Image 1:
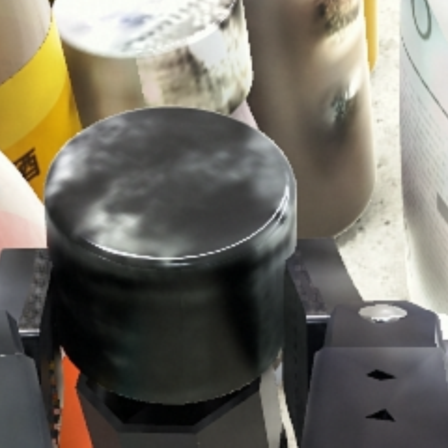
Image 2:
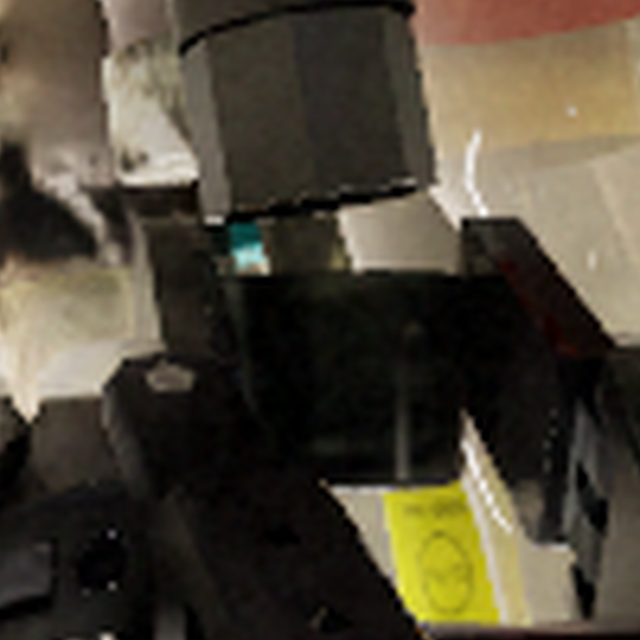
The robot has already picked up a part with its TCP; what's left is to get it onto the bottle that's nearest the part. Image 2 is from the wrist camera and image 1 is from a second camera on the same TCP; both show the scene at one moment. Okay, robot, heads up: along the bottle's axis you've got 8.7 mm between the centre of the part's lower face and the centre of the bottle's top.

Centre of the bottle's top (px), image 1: (173, 359)
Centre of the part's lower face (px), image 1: (173, 312)
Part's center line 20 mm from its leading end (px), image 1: (169, 204)
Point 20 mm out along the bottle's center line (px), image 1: (151, 259)
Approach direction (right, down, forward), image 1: [0.11, 0.79, 0.61]
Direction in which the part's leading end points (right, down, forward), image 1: [-0.01, 0.80, 0.60]
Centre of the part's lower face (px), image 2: (320, 277)
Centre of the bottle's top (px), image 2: (320, 204)
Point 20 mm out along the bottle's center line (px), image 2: (348, 369)
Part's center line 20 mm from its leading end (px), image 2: (326, 445)
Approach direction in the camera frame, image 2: [-0.15, -0.98, 0.11]
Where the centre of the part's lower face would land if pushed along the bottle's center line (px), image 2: (308, 206)
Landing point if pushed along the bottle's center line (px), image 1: (182, 354)

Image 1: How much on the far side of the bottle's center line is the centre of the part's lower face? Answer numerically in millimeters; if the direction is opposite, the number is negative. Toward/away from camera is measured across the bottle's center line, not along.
0

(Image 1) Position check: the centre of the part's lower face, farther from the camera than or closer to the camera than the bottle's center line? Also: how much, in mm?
0 mm
